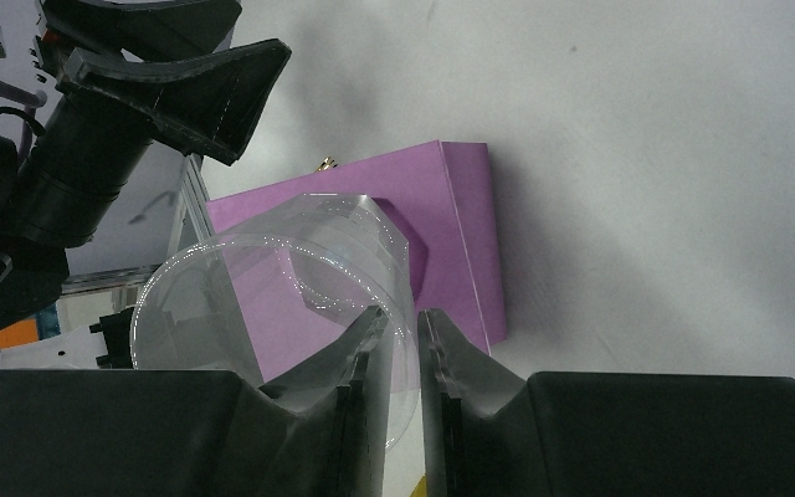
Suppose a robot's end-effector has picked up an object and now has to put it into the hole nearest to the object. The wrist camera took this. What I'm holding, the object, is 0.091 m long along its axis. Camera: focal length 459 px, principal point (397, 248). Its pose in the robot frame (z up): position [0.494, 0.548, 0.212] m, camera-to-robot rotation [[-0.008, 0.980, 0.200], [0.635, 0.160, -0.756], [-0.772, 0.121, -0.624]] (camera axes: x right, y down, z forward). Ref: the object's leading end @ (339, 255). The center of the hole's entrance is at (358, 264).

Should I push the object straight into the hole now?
Not yet. Swing the object's back end 10° up in the image, pivoting on its leading end. Shift the object 7 mm right and 6 mm down in the image. Then push it straight in.
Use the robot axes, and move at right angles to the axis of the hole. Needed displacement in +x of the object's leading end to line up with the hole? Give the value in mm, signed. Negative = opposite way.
6
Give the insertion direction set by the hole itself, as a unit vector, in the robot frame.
[0.00, -0.69, -0.73]
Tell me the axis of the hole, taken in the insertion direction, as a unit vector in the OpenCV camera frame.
[0.12, -0.20, 0.97]
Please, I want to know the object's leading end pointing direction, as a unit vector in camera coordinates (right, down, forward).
[0.10, -0.36, 0.93]
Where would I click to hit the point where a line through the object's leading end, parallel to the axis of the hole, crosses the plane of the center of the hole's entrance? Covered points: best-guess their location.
(343, 251)
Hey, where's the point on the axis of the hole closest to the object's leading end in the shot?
(354, 268)
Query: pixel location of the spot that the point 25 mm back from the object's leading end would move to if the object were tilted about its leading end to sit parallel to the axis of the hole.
(324, 268)
